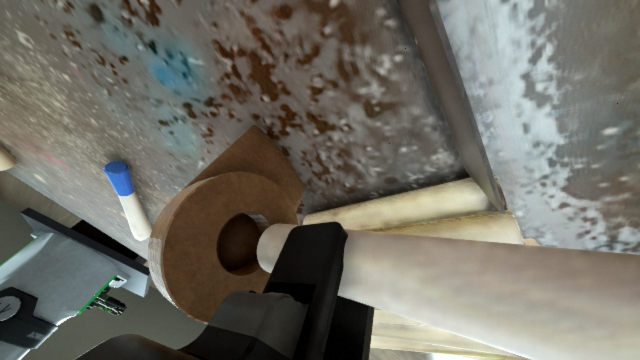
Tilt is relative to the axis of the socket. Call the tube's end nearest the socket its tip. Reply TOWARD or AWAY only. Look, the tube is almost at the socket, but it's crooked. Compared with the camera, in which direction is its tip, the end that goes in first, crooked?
TOWARD
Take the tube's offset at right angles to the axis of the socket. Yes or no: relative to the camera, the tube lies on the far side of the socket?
Yes
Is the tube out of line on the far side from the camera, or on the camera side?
On the far side from the camera, 13 mm.
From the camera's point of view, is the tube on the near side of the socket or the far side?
The far side.
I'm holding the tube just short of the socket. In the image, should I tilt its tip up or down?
Down
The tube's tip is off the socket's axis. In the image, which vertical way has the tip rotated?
Up
